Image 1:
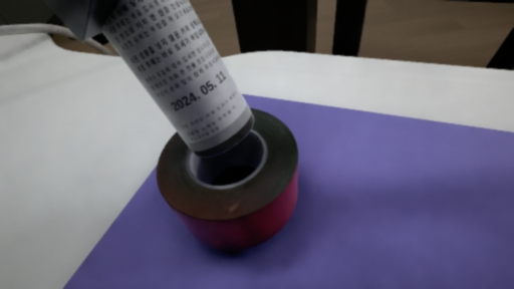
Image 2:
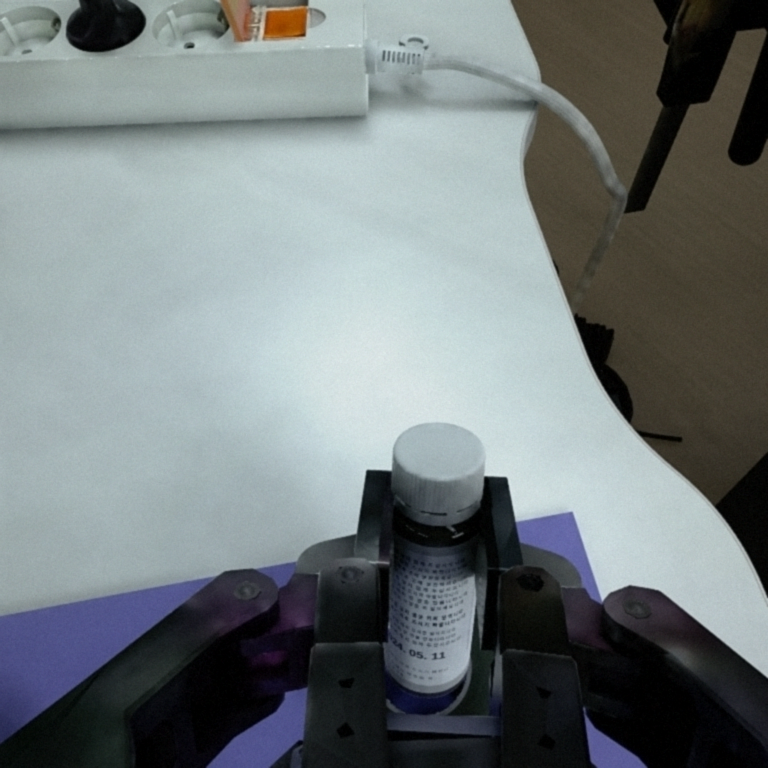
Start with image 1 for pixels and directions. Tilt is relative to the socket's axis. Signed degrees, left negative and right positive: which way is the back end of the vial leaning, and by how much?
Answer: -15°

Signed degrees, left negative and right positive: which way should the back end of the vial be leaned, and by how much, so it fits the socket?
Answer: +15°

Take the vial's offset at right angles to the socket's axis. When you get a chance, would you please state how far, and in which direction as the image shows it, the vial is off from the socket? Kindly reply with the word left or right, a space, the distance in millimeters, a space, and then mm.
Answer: right 1.6 mm

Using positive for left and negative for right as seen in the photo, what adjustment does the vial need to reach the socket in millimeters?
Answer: +1.6 mm

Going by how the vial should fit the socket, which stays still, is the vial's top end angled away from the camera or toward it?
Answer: The top end is angled 22 degrees away from the camera.

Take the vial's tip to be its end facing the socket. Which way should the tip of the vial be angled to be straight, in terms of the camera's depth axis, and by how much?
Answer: Away from the camera, 22°

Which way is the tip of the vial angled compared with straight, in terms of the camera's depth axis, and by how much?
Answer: Toward the camera, 22°
